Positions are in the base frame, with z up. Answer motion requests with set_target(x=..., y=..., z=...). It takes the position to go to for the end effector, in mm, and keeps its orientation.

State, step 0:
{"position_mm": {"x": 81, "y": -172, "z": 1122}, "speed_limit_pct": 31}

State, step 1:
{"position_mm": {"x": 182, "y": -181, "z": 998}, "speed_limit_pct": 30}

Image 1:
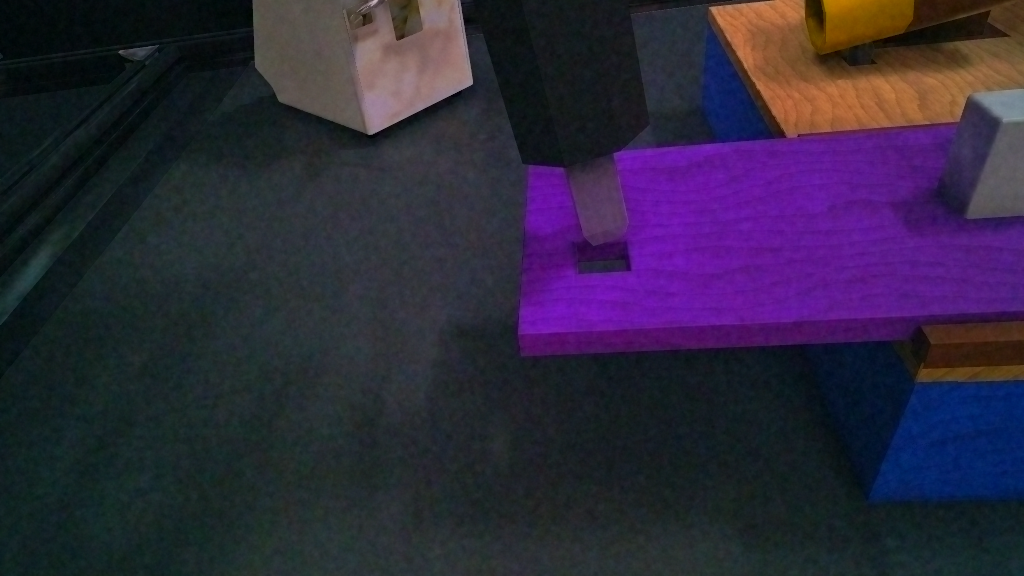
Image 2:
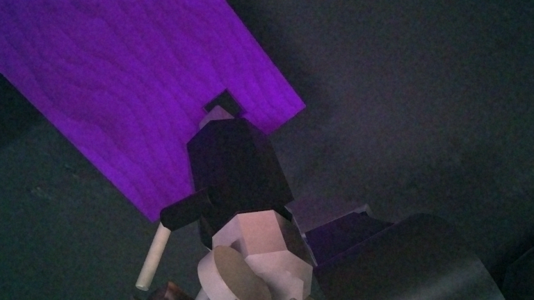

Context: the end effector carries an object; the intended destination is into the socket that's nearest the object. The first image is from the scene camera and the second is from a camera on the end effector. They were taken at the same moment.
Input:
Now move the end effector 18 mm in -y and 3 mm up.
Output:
set_target(x=182, y=-199, z=1001)
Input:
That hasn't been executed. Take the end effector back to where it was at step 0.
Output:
set_target(x=81, y=-172, z=1122)
